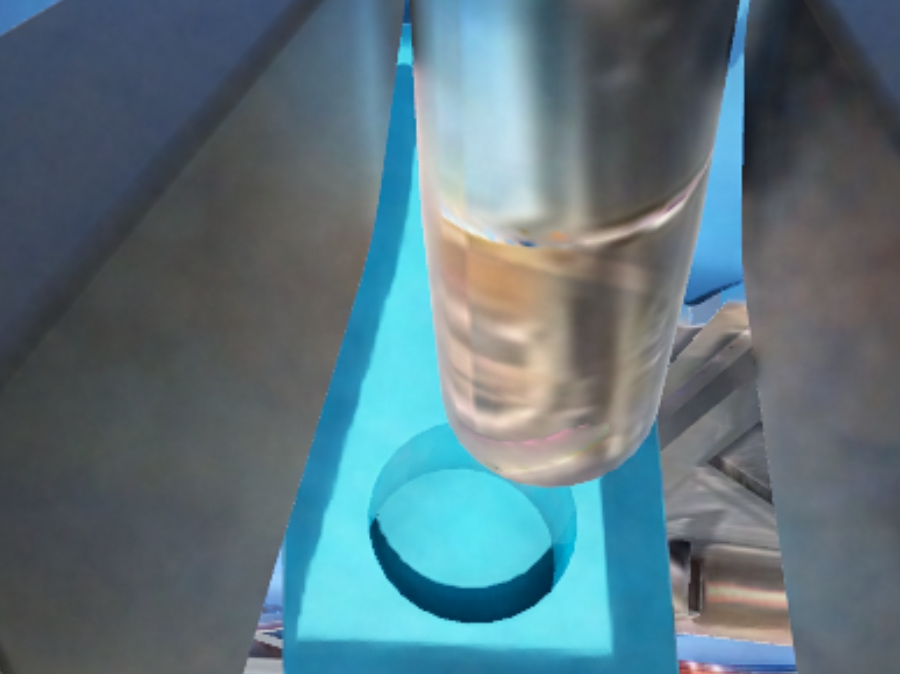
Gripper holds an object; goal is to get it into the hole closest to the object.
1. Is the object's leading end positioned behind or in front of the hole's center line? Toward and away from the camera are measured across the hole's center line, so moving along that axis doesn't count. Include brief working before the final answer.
Leading end at (550, 391), hole at (473, 519)
Gap along the axis ≈ 29.9 mm
Pushed straight in, it lands at (509, 495)
Its miss has a component of 34.8 px away from the viewer
Scale that way ≈ 10.13 px/mm
Offset = 34.8 / 10.13 = 3.4 mm
Answer: behind

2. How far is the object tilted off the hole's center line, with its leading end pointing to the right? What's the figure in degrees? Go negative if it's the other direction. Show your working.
Leading end at (550, 391)
30 mm back along its center line: (561, 205)
If it were straight, that would be at (611, 231)
The difference has a component of 56.6 px to the left
At about 15.97 px/mm, that's 56.6 / 15.97 = 3.5 mm
Its tail end leans asin(3.5 / 30) = 7° that way, so its leading end points to the right
Answer: 7

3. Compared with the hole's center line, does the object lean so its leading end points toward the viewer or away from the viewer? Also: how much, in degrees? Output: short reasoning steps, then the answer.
If it were straight, the object would be seen about 21° from end-on
It's seen about 23° from end-on
Its tail end leans 23 - 21 = 2° away from the viewer, so its leading end points toward the viewer
Answer: toward, 2°

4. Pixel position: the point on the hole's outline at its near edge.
(437, 617)

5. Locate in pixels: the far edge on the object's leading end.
(583, 298)

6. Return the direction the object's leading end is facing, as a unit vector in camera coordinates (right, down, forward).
[0.01, 0.42, 0.91]

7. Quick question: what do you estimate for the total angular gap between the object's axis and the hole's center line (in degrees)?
7°
